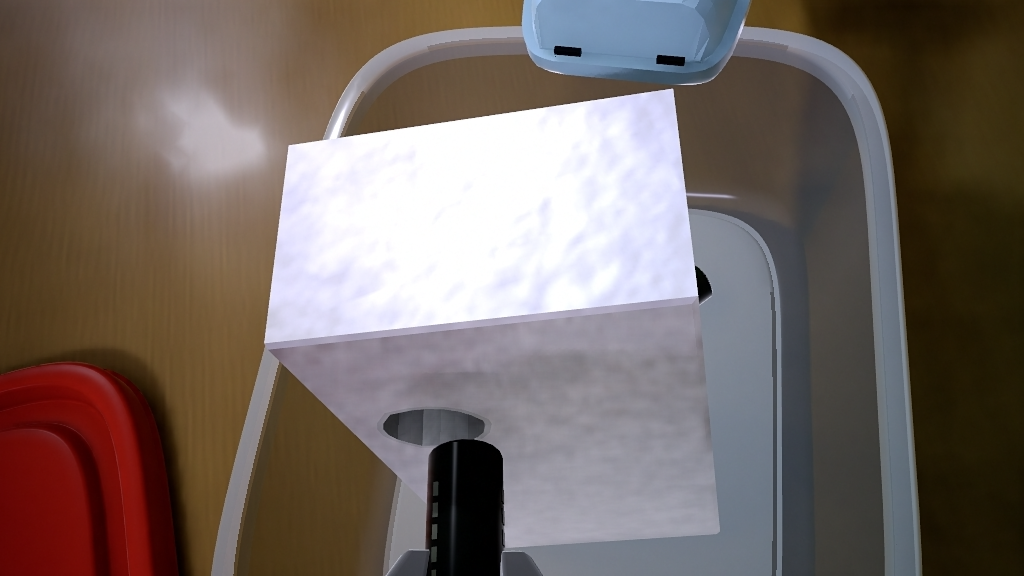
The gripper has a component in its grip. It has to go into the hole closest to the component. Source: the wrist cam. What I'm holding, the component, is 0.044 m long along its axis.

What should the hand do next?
Tilt the component's back end 10 degrees away from the camera, pivoting on its leading end. Move the component 5 mm left and 8 mm away from the camera. Then slide it straight in.
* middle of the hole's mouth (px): [433, 428]
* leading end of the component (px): [465, 447]
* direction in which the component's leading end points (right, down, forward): [-0.02, -0.77, 0.63]
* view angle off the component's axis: 60 degrees
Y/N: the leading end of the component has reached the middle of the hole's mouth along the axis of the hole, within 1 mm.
no
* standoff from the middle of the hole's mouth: 6 mm
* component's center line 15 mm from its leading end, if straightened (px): [464, 557]
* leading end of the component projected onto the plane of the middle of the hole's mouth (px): [465, 408]
